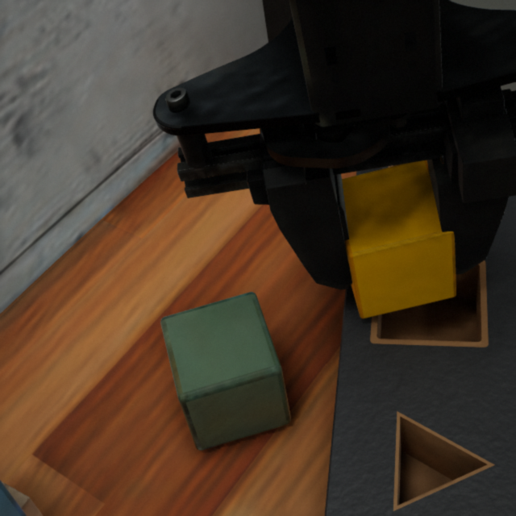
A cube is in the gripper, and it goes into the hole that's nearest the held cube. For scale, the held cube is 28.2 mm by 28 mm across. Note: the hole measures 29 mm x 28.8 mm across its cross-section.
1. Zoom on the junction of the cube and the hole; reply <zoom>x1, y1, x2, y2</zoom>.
<zoom>246, 160, 516, 430</zoom>
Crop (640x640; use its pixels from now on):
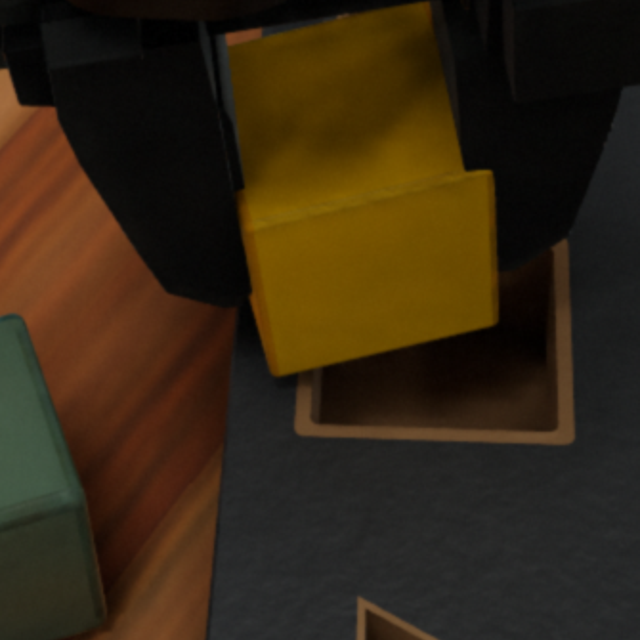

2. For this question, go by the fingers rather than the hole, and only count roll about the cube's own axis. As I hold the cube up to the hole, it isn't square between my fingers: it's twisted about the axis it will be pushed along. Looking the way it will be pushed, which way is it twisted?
Counterclockwise

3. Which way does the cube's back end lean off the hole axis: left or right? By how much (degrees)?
Left, 3.4°

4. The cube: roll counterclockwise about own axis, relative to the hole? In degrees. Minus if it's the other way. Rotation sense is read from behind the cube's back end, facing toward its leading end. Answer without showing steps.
16.0

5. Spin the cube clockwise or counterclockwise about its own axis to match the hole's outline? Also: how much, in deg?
Clockwise, 16.0°

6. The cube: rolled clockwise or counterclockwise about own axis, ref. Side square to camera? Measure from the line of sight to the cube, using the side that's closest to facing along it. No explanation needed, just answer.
Counterclockwise

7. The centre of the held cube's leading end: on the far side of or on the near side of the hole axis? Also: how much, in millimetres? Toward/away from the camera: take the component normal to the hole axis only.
Far side, 7.3 mm

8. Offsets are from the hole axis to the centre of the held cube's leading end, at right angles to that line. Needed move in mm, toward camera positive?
7.3 mm

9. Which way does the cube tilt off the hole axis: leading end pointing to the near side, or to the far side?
Far side

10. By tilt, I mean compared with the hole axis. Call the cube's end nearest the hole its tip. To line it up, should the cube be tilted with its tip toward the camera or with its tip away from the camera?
Tilt it 3.8° with its tip toward the camera.
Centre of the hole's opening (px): [434, 333]
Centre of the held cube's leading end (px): [358, 265]
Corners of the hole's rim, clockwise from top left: [320, 243], [553, 246], [561, 432], [309, 424]
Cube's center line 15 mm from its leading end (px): [349, 189]
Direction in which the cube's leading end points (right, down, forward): [0.20, 0.62, 0.76]
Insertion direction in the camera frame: [0.13, 0.67, 0.73]
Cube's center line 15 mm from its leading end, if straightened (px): [356, 182]
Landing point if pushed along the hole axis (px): [358, 286]
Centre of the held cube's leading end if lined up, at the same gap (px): [435, 312]
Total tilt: 5.1°
